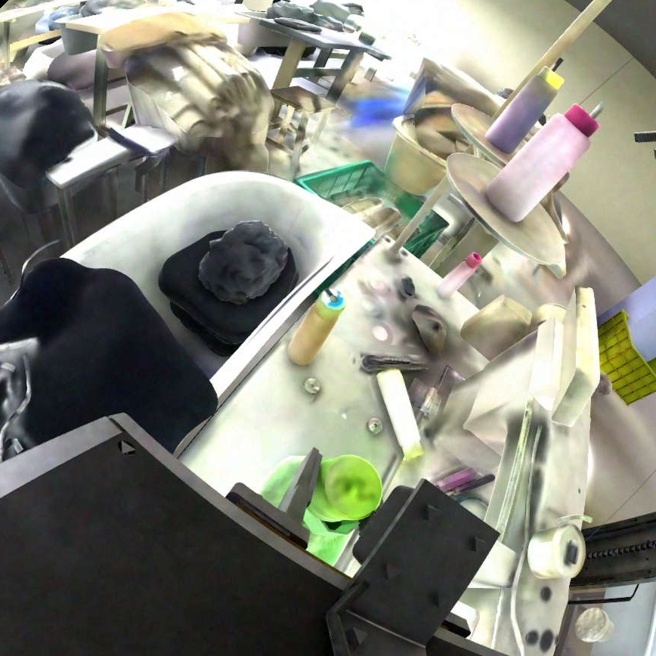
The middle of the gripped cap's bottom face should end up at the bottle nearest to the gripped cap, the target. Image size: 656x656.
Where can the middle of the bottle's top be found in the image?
[341, 509]
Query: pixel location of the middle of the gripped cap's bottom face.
[330, 490]
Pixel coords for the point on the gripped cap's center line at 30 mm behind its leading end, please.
[350, 482]
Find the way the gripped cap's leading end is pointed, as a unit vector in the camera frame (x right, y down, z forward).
[-0.40, 0.39, 0.83]
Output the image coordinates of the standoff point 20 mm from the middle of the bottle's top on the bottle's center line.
[355, 505]
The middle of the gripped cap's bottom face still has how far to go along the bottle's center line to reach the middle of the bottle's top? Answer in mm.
3 mm
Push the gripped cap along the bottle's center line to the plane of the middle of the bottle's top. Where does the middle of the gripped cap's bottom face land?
[328, 491]
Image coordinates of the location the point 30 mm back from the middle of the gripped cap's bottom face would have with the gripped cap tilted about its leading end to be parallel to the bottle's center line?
[351, 481]
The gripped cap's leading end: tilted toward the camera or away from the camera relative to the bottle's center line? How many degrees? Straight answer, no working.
Away, 1 deg
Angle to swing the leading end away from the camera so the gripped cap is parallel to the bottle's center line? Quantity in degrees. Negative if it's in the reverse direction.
-1
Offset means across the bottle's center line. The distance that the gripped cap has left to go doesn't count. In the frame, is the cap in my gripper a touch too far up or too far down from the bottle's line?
up
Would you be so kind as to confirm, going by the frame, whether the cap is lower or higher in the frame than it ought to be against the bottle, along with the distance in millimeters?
Higher, 13 mm
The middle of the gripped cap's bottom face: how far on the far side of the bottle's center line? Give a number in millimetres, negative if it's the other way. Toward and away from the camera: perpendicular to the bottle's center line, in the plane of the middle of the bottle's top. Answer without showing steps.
-4
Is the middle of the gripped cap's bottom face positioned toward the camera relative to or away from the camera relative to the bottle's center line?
Toward
